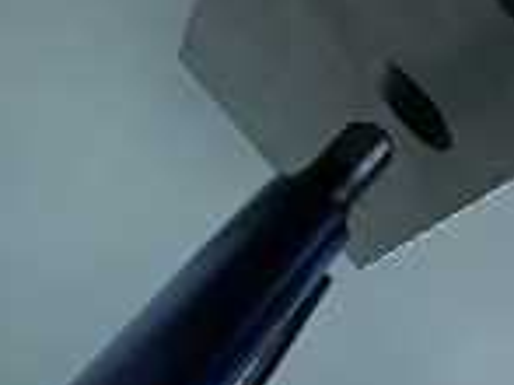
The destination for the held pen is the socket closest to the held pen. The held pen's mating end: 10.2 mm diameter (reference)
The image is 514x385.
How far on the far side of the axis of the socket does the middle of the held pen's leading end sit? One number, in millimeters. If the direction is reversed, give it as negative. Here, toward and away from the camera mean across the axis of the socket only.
4
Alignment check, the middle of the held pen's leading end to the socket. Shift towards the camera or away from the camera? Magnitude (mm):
towards, 4 mm
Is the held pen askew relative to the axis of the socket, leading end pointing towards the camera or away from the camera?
away
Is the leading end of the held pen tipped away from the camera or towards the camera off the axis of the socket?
away
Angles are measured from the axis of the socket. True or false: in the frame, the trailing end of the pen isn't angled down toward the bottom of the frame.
False
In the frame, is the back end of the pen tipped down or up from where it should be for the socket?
down
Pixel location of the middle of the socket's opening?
(409, 104)
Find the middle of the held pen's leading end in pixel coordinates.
(379, 132)
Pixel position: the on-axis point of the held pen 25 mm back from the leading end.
(220, 310)
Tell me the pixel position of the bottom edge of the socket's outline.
(448, 150)
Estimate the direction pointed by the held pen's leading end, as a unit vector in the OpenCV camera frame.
[0.66, -0.73, 0.18]
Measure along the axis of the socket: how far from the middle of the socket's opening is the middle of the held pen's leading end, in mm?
3 mm
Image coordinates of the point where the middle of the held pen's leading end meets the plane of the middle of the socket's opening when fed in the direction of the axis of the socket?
(402, 113)
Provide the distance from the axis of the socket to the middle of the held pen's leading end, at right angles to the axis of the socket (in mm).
4 mm
